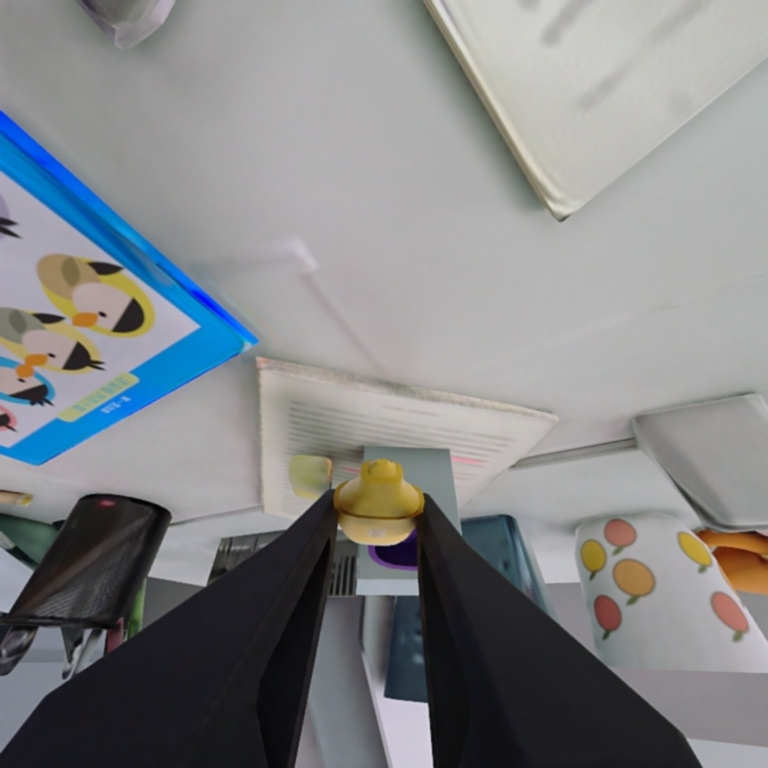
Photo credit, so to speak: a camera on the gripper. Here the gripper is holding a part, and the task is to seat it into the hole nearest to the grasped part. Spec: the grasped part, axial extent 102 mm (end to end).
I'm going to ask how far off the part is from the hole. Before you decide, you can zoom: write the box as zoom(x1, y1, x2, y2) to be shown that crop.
zoom(280, 350, 550, 620)
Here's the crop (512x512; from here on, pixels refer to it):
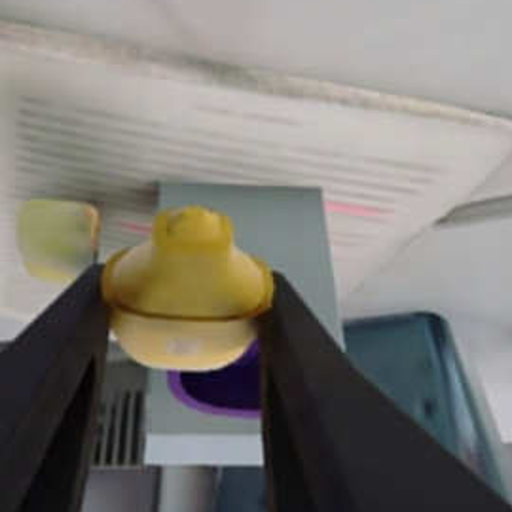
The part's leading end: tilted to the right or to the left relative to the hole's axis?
Right
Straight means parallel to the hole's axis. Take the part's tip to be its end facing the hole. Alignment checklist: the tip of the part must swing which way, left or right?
left
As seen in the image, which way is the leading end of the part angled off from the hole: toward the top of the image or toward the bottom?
top
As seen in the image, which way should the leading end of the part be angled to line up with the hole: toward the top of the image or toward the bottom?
bottom
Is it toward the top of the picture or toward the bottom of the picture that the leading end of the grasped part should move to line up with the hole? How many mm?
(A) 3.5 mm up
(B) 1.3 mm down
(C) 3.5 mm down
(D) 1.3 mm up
C
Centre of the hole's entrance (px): (244, 371)
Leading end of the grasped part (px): (181, 344)
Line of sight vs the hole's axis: 15.1°
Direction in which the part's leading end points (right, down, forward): [-0.03, 0.52, 0.86]
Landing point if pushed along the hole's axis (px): (179, 354)
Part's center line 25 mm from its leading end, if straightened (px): (188, 311)
